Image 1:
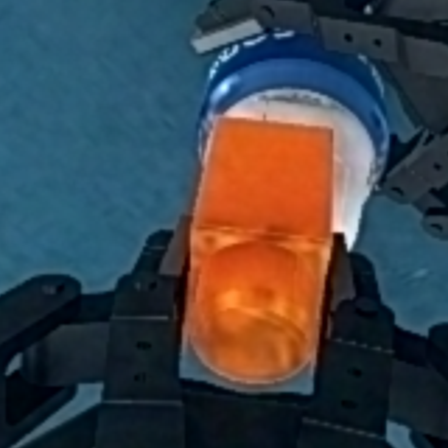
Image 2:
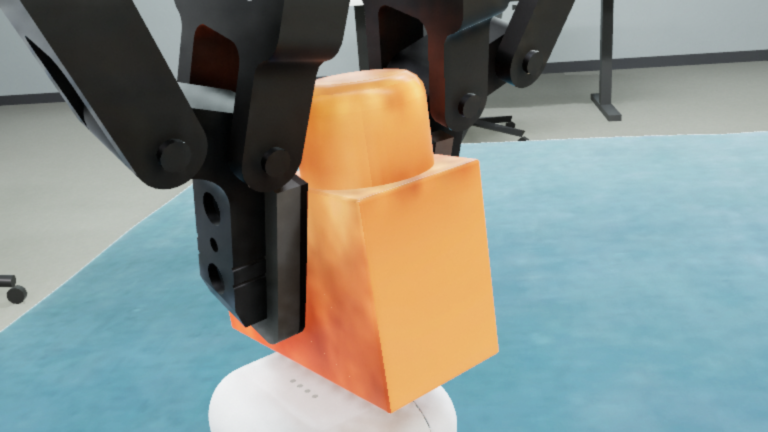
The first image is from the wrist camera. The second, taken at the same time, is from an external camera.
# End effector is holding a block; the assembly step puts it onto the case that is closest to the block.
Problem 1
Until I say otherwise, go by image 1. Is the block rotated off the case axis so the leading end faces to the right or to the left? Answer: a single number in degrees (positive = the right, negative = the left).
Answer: -1
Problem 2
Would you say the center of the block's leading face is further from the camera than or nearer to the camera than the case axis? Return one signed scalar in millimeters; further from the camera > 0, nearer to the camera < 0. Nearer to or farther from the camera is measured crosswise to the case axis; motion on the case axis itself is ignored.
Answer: -4.8
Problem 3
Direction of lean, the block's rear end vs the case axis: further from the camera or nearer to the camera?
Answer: further
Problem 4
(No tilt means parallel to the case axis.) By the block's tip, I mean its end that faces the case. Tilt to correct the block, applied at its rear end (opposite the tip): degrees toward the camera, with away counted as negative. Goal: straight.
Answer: 4°
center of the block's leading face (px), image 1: [264, 211]
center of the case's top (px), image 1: [284, 207]
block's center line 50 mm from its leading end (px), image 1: [247, 362]
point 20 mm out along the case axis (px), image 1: [279, 252]
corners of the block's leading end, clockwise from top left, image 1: [216, 113], [333, 126], [304, 294], [206, 282]
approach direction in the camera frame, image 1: [0.12, -0.51, 0.85]
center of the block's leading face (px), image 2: [354, 339]
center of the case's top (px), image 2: [325, 377]
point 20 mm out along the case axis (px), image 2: [316, 298]
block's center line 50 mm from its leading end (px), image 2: [318, 120]
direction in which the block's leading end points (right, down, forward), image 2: [0.14, 0.95, 0.29]
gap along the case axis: 9.4 mm
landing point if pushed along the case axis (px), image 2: [357, 376]
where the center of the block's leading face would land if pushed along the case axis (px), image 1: [267, 191]
